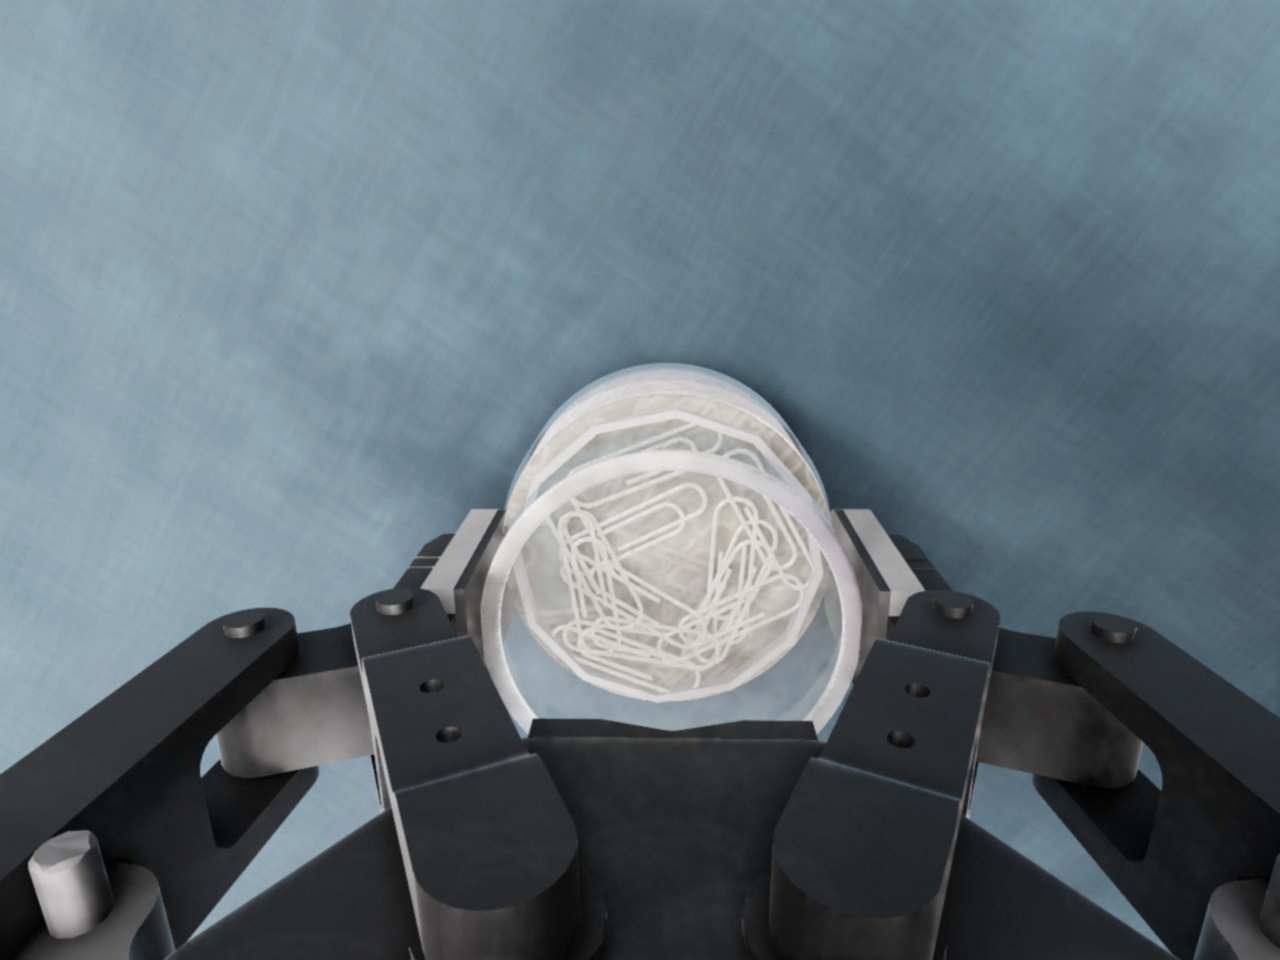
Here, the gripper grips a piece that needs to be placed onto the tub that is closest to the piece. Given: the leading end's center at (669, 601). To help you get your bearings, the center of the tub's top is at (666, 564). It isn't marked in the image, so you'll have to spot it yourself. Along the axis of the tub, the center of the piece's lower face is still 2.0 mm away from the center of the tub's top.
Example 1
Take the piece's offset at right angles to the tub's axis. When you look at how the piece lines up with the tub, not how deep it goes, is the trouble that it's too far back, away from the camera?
Yes

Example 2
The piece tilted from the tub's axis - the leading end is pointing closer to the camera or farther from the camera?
Closer

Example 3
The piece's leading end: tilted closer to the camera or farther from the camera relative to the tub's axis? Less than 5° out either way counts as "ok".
ok

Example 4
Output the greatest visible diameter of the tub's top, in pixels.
313 px

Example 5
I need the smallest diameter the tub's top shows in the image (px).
286 px

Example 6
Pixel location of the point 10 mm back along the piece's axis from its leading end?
(670, 629)

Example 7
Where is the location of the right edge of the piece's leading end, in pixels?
(846, 599)

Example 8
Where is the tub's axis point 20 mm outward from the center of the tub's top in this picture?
(667, 614)

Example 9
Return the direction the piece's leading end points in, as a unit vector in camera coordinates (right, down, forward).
[0.03, -0.31, 0.95]

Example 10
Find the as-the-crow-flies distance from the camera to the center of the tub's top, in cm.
14.2 cm

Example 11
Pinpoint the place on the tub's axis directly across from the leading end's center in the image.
(666, 568)
